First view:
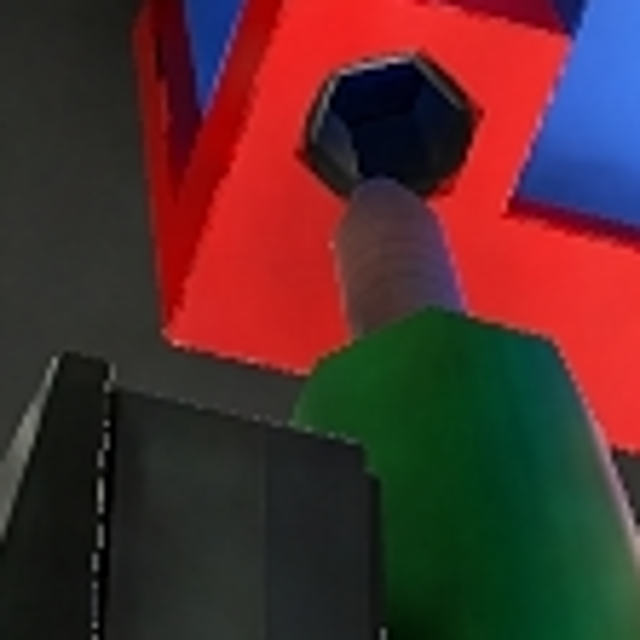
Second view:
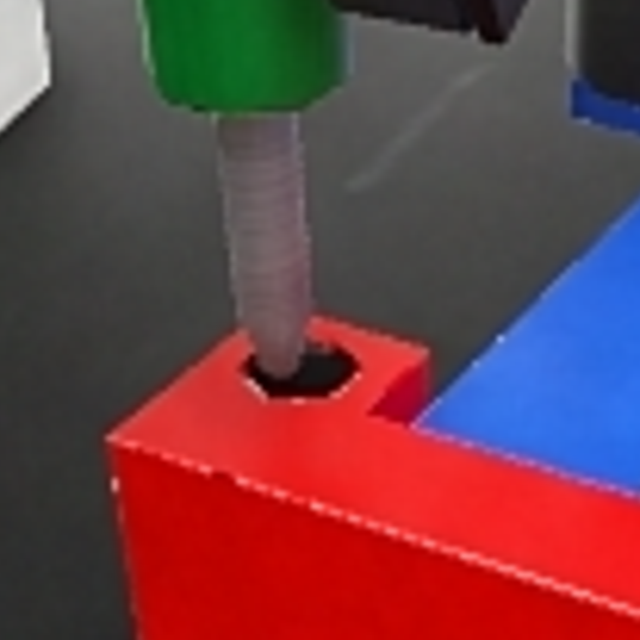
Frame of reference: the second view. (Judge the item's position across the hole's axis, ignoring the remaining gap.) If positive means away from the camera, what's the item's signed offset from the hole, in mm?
-3 mm

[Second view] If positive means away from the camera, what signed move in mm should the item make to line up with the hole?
+3 mm

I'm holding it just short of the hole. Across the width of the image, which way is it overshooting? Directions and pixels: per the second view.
To the left.

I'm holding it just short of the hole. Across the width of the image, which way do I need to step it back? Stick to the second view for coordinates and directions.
To the right.
